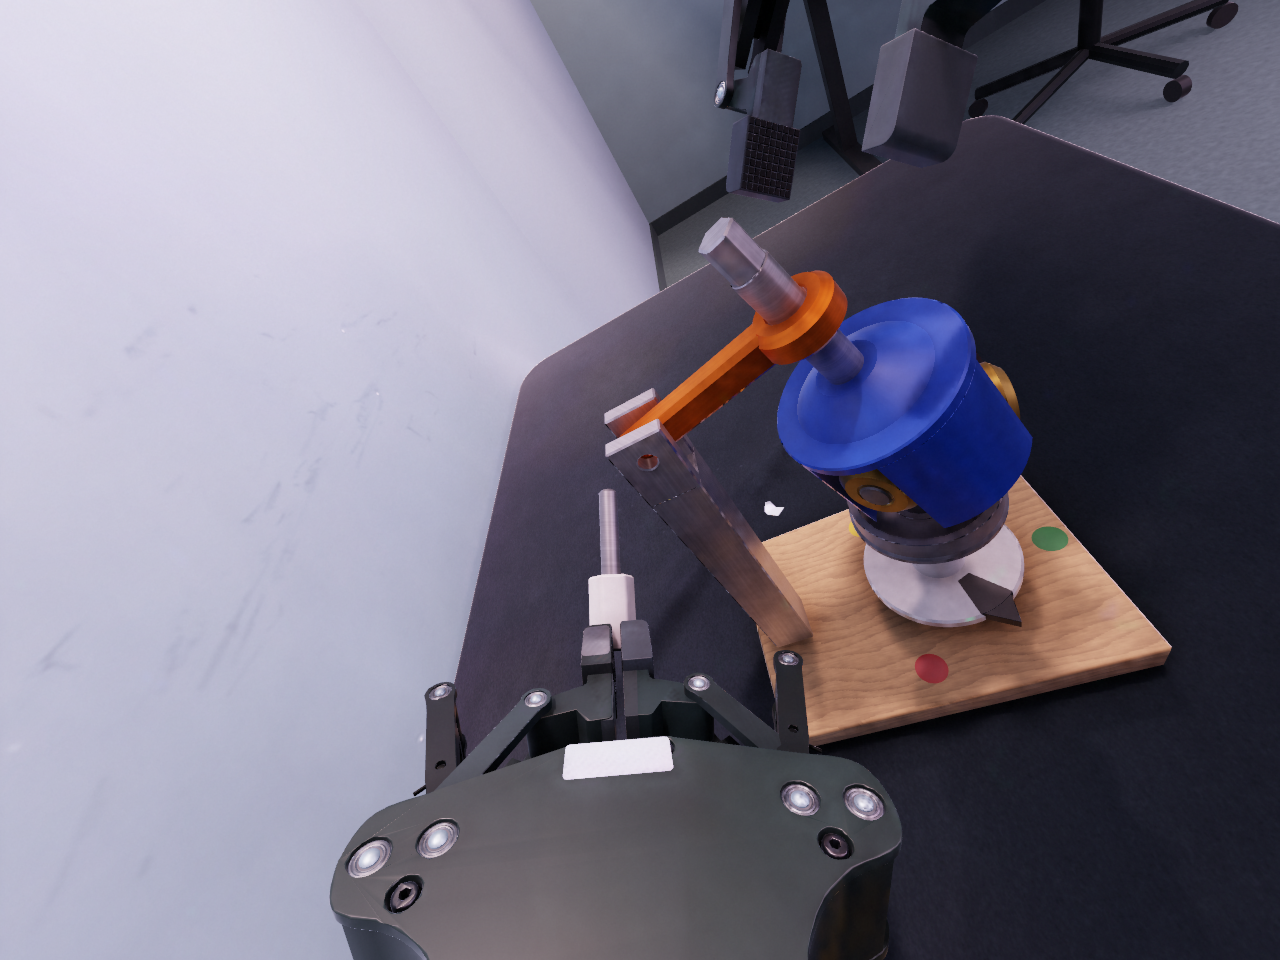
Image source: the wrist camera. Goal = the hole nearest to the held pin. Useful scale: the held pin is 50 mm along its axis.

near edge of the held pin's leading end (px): (607, 488)
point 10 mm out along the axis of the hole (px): (650, 484)
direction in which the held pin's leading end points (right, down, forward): [-0.06, -0.95, 0.30]
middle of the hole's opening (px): (647, 462)
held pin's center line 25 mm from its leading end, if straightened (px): (609, 552)
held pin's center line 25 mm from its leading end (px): (610, 566)
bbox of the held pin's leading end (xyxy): [598, 487, 616, 493]
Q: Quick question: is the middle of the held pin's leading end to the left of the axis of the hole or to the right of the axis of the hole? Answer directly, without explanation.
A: left
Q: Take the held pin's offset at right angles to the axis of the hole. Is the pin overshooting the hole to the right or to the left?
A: left
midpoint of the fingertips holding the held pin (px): (617, 644)
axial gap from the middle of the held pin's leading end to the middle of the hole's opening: 3 mm
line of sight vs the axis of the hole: 44°
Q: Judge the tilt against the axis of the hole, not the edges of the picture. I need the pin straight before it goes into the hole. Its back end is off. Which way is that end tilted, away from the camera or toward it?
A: Away from the camera.
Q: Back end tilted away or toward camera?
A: away
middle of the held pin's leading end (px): (607, 490)
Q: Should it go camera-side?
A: Yes.
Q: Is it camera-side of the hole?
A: No.
